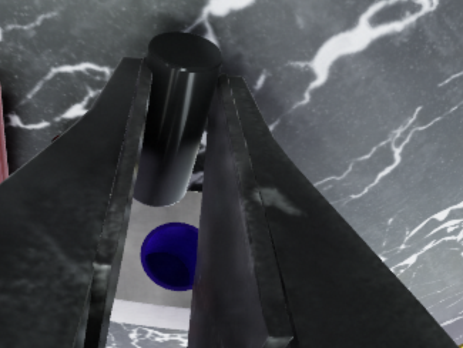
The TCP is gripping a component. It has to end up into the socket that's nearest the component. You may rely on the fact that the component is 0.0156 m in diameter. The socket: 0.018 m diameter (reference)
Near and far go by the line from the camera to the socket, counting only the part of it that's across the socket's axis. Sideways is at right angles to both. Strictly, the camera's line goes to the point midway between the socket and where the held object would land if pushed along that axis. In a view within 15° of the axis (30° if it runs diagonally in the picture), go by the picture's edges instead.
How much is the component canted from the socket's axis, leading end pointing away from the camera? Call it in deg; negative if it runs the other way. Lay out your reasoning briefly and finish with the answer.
Leading end at (154, 185)
30 mm back along its center line: (178, 86)
If it were straight, that would be at (181, 120)
The difference has a component of 33.4 px away from the camera
At about 3.9 px/mm, that's 33.4 / 3.9 = 8.6 mm
Its rear end leans asin(8.6 / 30) = 17° that way, so its leading end points towards the camera
=> -17
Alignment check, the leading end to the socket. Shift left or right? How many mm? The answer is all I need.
right, 14.4 mm
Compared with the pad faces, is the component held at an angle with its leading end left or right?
left
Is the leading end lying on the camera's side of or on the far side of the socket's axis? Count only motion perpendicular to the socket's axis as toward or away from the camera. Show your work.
Leading end at (154, 185), socket at (178, 256)
Gap along the axis ≈ 20.8 mm
Pushed straight in, it lands at (140, 216)
Its miss has a component of 18.0 px away from the camera
Scale that way ≈ 3.3 px/mm
Offset = 18.0 / 3.3 = 5.5 mm
=> far side
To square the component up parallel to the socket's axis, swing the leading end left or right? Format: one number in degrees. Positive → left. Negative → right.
9
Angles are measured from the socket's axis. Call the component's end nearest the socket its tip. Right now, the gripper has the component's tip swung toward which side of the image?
Right
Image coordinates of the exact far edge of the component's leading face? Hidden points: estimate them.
(167, 167)
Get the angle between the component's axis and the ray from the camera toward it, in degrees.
46°
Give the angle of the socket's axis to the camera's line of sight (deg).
22°
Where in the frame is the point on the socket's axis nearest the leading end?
(197, 229)
